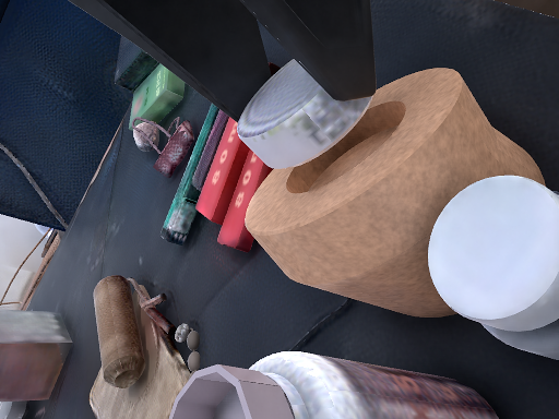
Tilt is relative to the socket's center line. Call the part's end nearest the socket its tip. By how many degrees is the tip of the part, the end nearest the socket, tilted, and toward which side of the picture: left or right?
3° to the right
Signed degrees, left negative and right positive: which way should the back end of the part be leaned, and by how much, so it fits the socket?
+3°
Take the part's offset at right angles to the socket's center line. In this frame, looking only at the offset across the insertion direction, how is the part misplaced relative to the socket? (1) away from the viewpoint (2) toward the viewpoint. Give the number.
1
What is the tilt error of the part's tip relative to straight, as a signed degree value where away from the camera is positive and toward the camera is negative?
+9°
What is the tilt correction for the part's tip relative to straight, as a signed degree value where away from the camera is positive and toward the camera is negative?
-9°
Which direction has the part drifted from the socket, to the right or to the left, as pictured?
It has drifted to the left.
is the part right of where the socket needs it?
no
